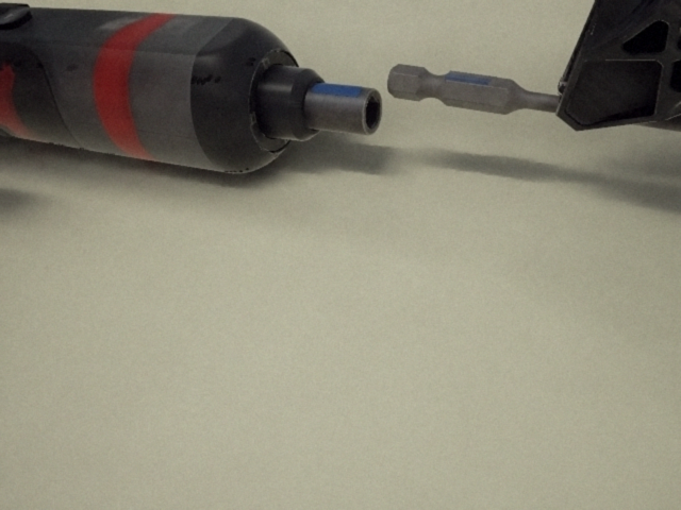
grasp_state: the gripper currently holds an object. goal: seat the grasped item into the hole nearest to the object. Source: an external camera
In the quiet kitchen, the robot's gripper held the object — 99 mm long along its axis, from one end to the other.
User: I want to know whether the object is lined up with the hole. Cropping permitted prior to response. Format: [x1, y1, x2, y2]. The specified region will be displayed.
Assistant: [340, 0, 580, 240]
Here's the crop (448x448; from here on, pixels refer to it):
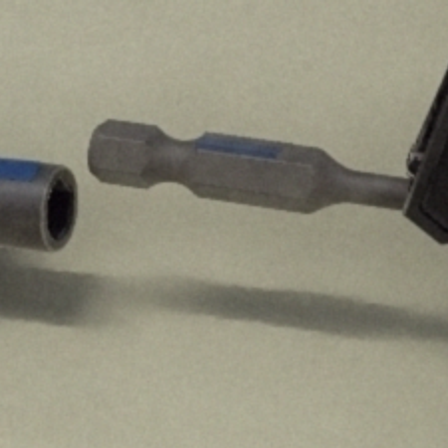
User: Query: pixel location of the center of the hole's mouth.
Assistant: [60, 209]
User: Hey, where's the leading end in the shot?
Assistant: [95, 149]
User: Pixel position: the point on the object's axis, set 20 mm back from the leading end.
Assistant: [267, 174]
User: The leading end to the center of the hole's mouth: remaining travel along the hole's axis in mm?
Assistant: 5 mm
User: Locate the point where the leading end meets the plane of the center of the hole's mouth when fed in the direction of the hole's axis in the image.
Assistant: [58, 146]
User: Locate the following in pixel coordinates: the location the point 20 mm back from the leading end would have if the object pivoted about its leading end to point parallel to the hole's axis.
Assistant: [265, 164]
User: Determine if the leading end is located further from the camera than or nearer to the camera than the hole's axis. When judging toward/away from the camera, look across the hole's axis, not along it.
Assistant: nearer
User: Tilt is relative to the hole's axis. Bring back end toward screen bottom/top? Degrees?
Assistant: Toward screen top, 2.8°
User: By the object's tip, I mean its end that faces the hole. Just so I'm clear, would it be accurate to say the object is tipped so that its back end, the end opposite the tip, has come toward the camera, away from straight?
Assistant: No
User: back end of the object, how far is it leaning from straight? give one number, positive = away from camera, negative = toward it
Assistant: +3.6°
